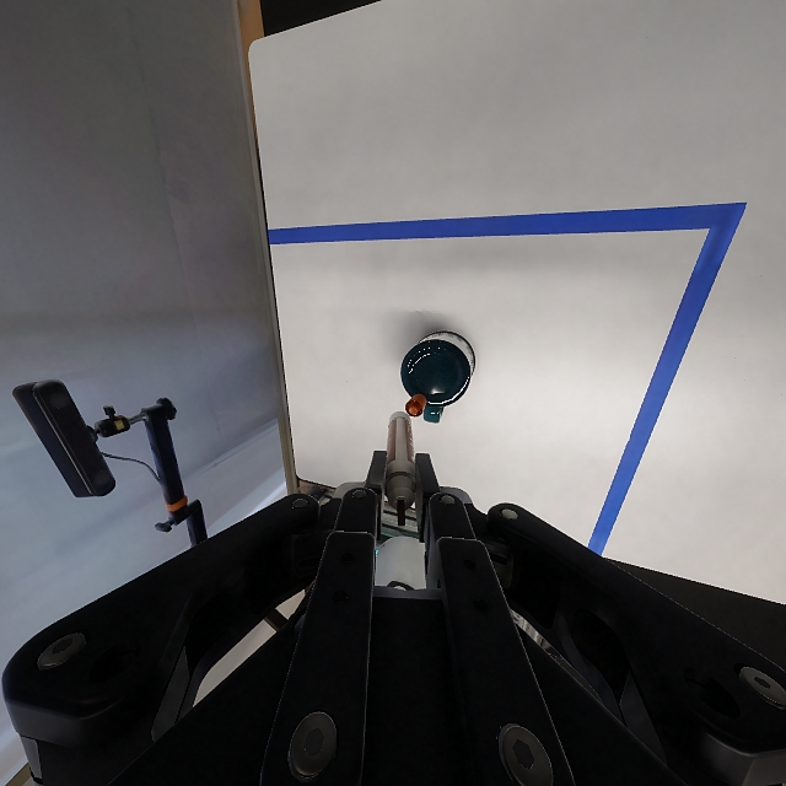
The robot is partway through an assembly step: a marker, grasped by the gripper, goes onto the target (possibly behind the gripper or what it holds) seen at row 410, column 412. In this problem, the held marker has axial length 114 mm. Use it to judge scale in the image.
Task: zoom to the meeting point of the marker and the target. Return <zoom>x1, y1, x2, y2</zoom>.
<zoom>350, 350, 480, 480</zoom>
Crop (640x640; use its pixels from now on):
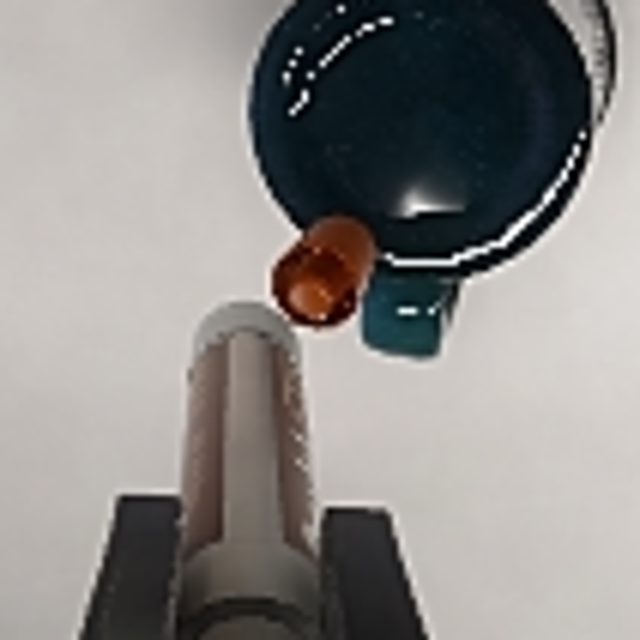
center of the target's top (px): (308, 297)
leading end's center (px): (245, 351)
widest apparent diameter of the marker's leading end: 110 px
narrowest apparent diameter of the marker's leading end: 103 px
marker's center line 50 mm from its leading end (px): (246, 482)
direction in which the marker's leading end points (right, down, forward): [0.02, -0.22, 0.97]
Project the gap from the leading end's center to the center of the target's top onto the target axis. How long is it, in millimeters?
Unclear at this size: probably 25 to 50 mm. A closer look would settle it.
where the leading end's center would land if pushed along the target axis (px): (301, 272)
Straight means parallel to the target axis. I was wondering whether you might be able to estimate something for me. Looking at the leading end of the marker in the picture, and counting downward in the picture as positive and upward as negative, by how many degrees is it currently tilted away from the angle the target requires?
+6°
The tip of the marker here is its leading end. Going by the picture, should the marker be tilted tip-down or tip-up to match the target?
tip-up
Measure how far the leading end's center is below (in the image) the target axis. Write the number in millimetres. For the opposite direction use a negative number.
-5.0
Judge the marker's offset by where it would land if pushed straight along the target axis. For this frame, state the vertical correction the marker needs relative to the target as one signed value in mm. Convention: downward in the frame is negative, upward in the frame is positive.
-5.0 mm
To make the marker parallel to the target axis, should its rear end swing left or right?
left
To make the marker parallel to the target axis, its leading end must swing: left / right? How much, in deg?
right, 17 degrees
